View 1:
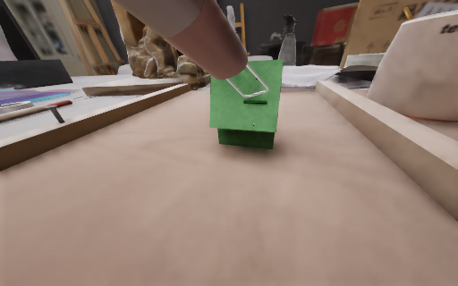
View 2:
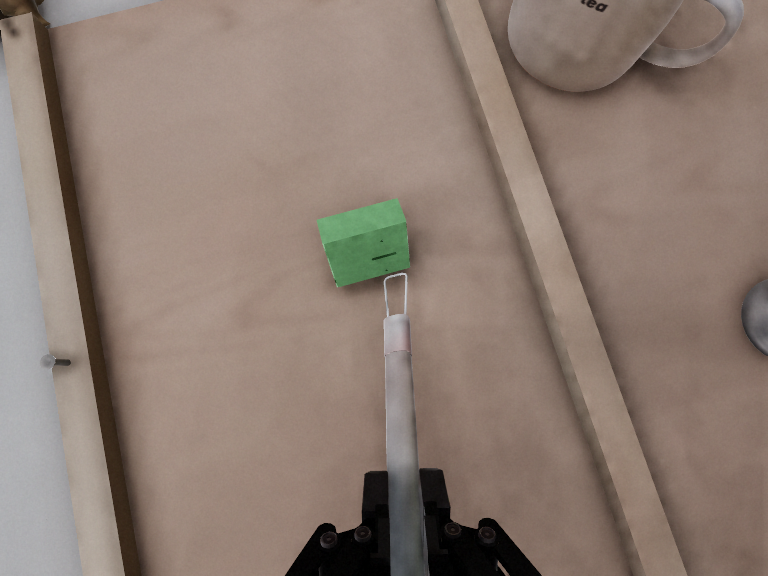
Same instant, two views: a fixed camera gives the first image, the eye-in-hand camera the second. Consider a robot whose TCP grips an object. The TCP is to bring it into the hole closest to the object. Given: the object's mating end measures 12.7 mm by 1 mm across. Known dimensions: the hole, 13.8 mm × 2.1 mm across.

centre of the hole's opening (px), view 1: [255, 102]
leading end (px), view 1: [257, 94]
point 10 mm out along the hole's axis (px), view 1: [253, 99]
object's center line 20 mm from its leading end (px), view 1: [240, 76]
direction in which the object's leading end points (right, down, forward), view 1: [0.47, 0.02, 0.88]
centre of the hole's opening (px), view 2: [384, 256]
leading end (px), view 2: [395, 274]
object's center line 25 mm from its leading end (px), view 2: [397, 314]
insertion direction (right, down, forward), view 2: [-0.26, -0.80, 0.54]
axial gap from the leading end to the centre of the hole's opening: 14 mm
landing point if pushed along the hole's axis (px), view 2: [387, 252]
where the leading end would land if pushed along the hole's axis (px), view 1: [259, 98]

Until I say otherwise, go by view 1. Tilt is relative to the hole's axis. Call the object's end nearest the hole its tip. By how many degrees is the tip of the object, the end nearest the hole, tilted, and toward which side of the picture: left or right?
13° to the right

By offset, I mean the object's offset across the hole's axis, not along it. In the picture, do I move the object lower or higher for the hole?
Move it lower in the picture.

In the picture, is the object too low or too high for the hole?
It's too high in the picture.

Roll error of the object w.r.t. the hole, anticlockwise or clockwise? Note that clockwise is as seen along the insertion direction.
anticlockwise

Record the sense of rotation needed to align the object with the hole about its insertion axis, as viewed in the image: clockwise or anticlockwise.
clockwise

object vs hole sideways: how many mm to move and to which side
2 mm, left

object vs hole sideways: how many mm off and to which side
2 mm, right

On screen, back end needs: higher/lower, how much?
Lower, 8°

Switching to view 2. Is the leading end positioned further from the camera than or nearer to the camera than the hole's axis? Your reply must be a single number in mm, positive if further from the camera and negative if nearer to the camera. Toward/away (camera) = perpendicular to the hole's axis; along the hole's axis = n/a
-2

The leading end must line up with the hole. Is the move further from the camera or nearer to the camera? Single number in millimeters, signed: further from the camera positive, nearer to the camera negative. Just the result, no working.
+2
